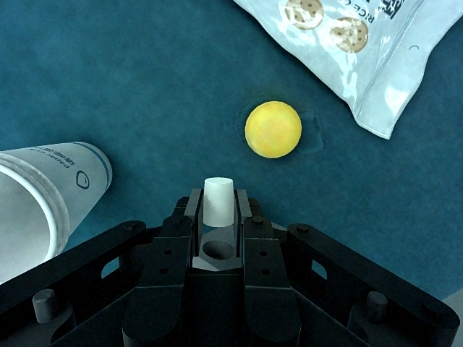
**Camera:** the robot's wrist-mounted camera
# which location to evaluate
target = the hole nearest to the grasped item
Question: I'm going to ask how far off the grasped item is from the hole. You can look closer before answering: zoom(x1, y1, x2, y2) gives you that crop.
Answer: zoom(120, 160, 290, 330)
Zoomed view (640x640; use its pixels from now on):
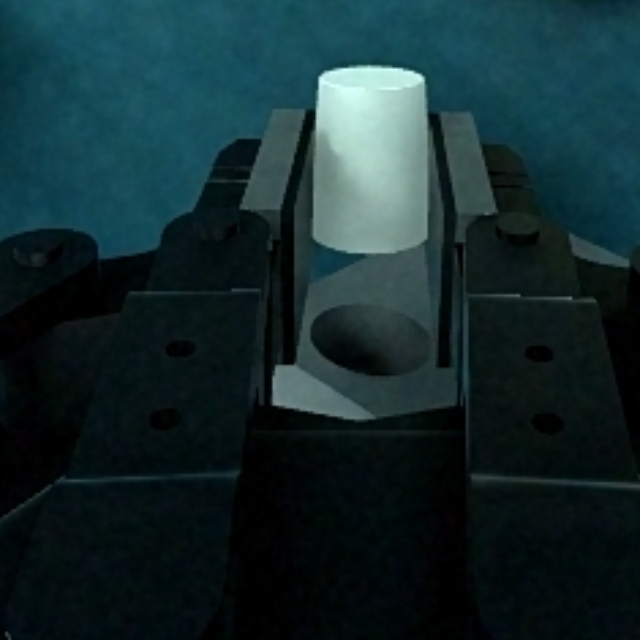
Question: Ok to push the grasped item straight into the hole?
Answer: Not yet. Tilt the grasped item's rear end 9 degrees right and 5 degrees closer to the camera, pivoting on its leading end. Move the grasped item 3.3 mm right and 18.3 mm farther from the camera. Then guide it straight in.
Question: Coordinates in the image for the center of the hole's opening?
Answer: (371, 338)
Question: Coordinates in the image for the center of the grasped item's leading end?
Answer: (370, 230)
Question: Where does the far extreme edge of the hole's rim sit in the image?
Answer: (376, 305)
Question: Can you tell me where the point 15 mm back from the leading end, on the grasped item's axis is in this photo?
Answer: (371, 137)
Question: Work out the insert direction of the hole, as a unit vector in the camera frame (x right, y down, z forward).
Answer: [-0.17, 0.94, 0.28]
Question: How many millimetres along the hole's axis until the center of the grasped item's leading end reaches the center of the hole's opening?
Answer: 30.3 mm
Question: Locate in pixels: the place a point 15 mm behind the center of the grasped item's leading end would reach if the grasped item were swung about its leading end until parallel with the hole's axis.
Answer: (385, 141)
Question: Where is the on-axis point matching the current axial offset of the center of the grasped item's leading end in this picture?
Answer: (398, 186)
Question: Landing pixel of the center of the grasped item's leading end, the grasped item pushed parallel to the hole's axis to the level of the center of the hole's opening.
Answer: (341, 396)
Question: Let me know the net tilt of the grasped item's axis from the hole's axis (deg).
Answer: 10
